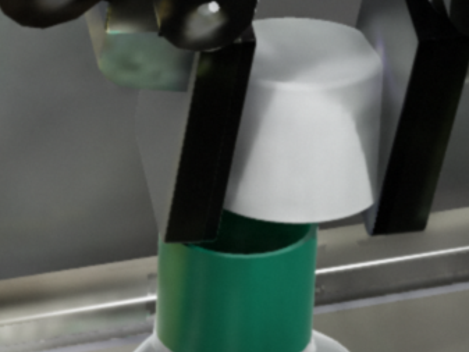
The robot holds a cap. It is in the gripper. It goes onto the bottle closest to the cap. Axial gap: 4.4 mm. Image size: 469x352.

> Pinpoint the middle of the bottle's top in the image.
(238, 218)

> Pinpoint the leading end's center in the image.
(291, 186)

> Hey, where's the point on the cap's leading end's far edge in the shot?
(292, 149)

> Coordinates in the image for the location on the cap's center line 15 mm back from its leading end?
(295, 76)

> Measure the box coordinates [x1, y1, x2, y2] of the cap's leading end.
[201, 149, 381, 223]

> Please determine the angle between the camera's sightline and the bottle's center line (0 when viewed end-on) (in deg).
61°

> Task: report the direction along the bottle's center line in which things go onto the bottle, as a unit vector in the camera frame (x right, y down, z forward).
[-0.03, 0.88, 0.47]

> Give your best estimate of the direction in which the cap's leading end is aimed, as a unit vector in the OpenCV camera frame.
[-0.02, 0.92, 0.40]

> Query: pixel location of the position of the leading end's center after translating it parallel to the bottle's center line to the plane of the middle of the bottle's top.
(289, 216)

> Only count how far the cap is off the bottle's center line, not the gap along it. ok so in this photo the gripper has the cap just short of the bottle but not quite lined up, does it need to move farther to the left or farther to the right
farther to the left

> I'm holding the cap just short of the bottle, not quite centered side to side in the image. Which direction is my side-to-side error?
Rightward.

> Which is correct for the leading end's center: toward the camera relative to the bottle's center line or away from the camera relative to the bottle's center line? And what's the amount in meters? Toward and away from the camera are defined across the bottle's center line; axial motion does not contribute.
Away, 0.001 m

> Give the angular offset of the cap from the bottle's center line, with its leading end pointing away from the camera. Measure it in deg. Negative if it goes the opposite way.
-4

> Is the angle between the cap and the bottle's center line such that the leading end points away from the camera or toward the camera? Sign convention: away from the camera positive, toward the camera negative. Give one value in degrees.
-4
